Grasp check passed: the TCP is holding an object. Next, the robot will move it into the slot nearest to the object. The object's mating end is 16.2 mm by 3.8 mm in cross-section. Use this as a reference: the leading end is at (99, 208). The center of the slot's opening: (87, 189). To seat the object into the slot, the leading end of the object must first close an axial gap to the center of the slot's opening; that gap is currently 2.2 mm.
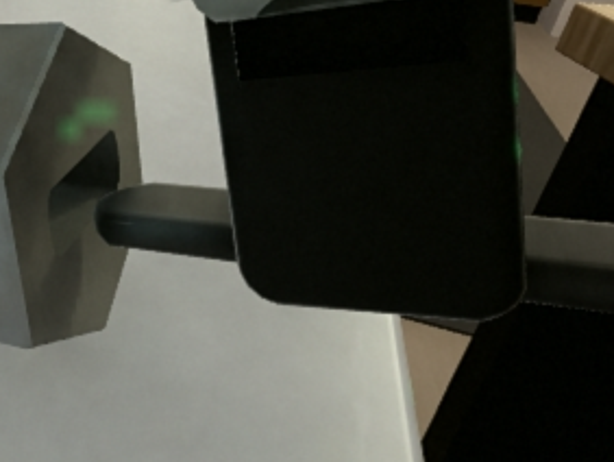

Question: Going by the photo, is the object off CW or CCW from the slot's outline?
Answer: It's off 11.2° CW.
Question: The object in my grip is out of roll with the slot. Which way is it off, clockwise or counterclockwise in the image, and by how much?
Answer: Clockwise, by 11.2°.
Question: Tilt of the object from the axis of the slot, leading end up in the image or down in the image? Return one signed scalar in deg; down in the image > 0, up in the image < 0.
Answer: +0.3
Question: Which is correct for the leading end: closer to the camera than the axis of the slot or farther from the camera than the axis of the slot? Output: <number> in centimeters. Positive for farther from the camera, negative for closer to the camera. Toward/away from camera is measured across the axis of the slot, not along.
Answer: -0.1
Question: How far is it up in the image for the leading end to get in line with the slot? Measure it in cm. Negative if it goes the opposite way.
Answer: +0.2
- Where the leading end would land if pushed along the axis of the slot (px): (83, 206)
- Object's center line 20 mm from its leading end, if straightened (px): (274, 228)
